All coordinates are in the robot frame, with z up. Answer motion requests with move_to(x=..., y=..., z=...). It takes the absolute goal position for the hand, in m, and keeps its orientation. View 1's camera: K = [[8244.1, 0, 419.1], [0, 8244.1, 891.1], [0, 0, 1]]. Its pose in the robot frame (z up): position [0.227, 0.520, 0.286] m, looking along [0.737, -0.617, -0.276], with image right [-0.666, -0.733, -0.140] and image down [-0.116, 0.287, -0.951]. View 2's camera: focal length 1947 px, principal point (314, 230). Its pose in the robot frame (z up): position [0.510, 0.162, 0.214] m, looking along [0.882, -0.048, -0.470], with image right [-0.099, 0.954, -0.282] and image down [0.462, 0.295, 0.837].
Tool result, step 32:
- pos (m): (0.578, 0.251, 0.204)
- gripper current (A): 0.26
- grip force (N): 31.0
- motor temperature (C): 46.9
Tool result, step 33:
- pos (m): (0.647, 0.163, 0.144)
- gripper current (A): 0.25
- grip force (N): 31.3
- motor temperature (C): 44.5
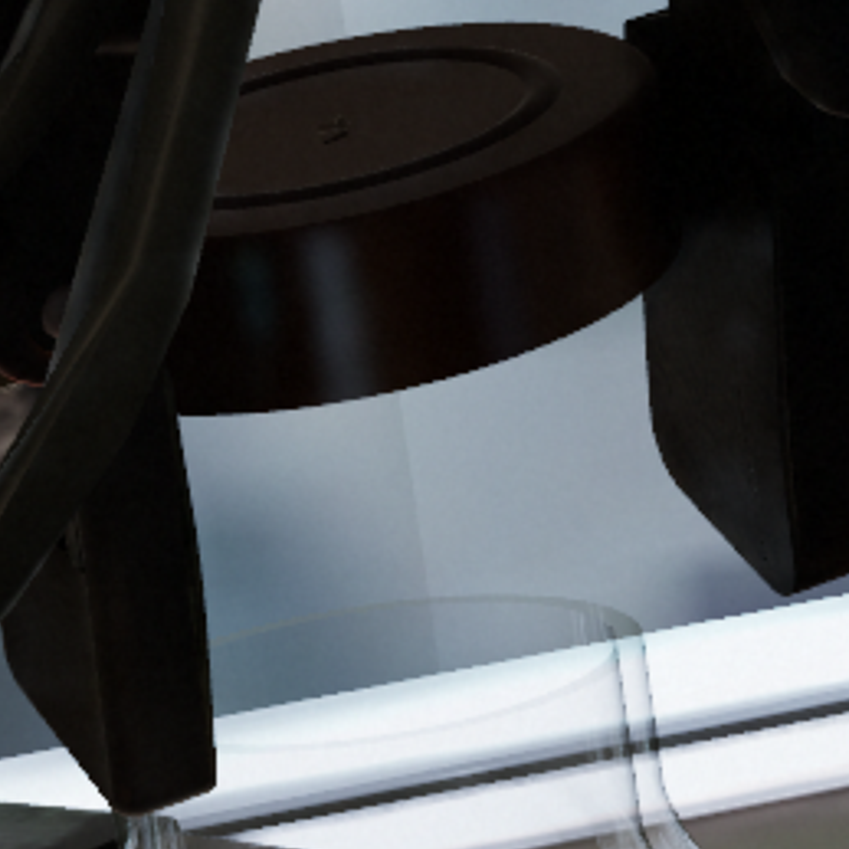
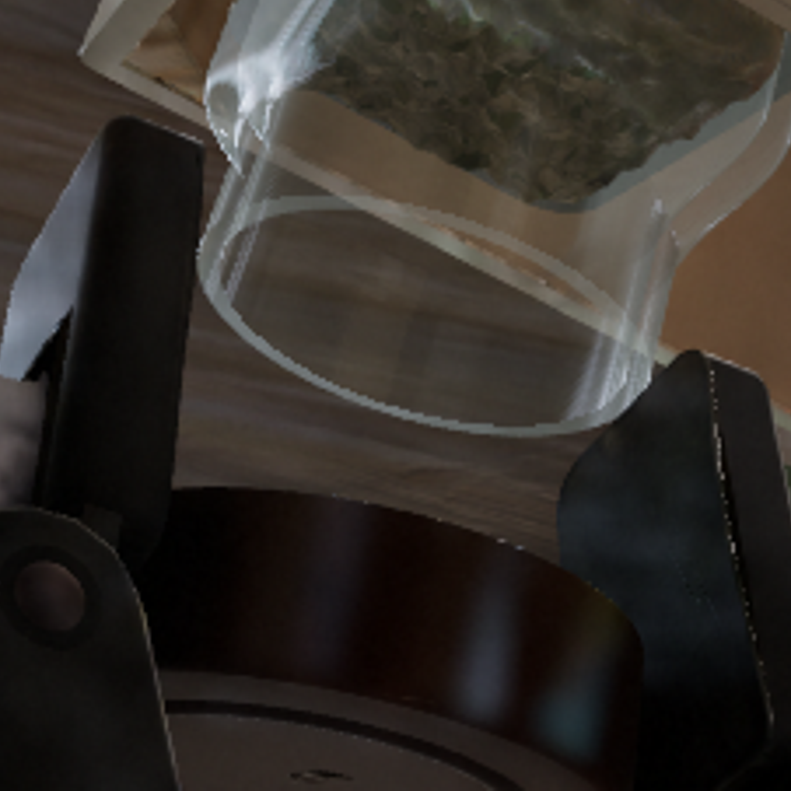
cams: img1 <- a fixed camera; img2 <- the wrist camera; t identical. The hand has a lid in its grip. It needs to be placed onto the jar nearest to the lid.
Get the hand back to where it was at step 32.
move_to(x=0.578, y=0.251, z=0.204)
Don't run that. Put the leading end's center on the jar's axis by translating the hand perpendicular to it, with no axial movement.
move_to(x=0.653, y=0.163, z=0.144)
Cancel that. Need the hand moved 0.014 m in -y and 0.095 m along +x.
move_to(x=0.742, y=0.149, z=0.144)
